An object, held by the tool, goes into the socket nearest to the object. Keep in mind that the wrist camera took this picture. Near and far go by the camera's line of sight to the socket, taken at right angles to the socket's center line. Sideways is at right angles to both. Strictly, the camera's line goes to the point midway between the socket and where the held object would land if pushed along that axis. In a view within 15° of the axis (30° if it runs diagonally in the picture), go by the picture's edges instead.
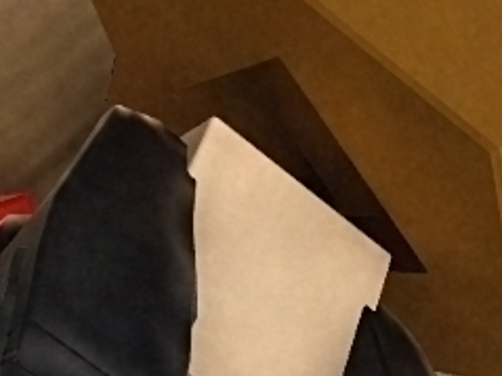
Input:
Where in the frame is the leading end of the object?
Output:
[235, 221]
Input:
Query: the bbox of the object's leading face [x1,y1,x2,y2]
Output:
[94, 113, 393, 307]
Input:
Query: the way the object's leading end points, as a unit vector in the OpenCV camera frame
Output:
[0.38, -0.75, 0.54]
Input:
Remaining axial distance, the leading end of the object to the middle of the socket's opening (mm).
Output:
10 mm
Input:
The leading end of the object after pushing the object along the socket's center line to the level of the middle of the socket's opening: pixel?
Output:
[287, 174]
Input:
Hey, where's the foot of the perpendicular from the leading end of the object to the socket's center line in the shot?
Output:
[235, 222]
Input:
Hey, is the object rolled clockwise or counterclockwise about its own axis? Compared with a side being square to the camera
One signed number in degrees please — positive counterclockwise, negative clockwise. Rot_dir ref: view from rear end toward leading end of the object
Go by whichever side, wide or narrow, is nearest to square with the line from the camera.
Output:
-25
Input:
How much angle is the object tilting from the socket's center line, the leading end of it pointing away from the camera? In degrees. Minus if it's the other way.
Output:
15
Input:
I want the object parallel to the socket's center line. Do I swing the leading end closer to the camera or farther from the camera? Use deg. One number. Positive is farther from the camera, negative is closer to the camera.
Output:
-15
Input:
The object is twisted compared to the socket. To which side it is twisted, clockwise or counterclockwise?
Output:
Counterclockwise
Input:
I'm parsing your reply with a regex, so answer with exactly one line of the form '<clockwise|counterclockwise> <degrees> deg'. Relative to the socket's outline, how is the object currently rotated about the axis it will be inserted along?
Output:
counterclockwise 3 deg
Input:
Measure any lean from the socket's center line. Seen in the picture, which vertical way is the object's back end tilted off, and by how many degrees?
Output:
Down, 21°
